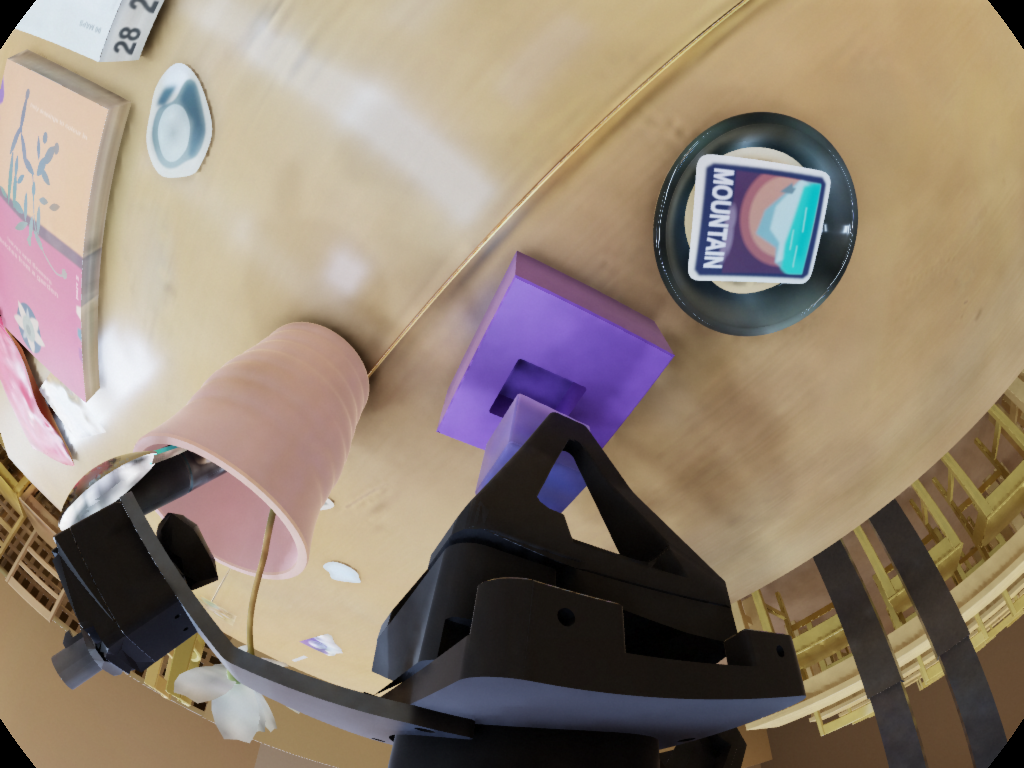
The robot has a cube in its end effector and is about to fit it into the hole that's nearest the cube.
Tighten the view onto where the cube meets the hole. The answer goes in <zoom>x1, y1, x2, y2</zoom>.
<zoom>440, 310, 630, 500</zoom>
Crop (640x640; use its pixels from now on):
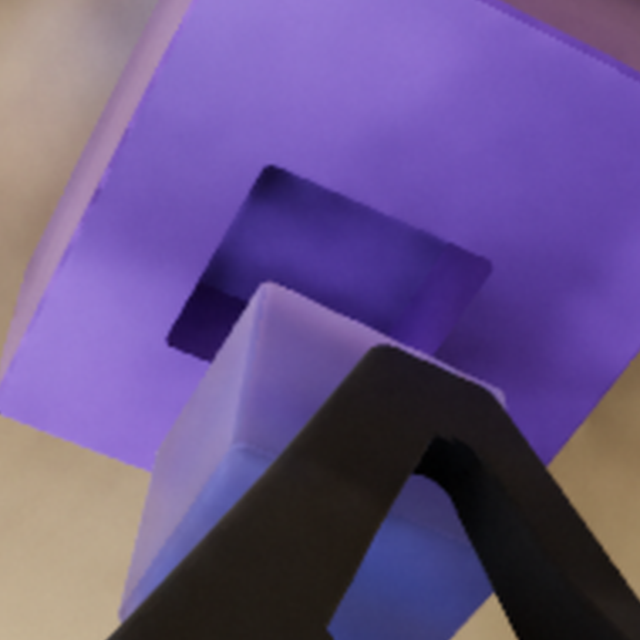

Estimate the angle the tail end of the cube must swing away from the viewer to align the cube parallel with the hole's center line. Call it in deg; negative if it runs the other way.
1

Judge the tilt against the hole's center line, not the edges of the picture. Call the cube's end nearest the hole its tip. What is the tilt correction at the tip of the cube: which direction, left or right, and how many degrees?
Left, 4°

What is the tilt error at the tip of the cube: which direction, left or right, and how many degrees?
Right, 4°

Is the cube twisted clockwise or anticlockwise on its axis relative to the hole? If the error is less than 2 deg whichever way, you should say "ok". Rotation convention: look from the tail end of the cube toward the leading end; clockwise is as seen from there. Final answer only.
ok
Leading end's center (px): [327, 421]
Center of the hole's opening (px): [327, 304]
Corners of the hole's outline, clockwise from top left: [266, 161], [497, 263], [379, 429], [162, 343]
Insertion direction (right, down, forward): [0.03, -0.55, 0.83]
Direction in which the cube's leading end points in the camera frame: [0.11, -0.54, 0.84]
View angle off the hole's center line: 36 deg
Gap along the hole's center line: 22 mm
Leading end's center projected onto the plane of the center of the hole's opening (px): [324, 305]
